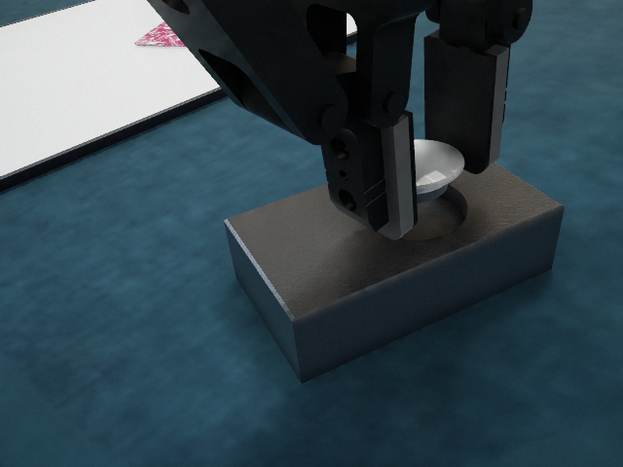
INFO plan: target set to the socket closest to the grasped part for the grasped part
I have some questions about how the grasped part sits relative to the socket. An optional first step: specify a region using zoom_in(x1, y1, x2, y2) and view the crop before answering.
zoom_in(320, 120, 560, 360)
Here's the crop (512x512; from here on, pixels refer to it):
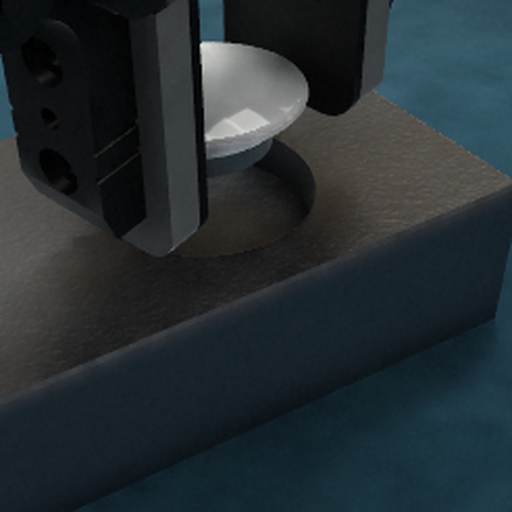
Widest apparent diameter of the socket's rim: 235 px
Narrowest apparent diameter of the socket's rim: 134 px
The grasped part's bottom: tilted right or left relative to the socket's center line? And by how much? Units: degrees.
Right, 4°
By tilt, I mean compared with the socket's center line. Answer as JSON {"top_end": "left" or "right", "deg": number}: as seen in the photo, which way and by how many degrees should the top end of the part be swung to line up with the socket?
{"top_end": "right", "deg": 4}
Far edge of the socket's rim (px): [197, 121]
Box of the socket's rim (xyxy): [80, 122, 315, 256]
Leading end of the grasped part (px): [200, 141]
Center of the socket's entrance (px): [196, 184]
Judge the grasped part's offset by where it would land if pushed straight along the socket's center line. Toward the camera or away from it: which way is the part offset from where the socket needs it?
Toward
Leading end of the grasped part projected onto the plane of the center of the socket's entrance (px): [198, 195]
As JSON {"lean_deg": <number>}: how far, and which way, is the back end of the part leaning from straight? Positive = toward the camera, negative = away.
{"lean_deg": -3}
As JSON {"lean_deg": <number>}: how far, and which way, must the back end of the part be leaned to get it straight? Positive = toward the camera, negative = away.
{"lean_deg": 3}
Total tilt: 5°
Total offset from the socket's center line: 2.6 mm
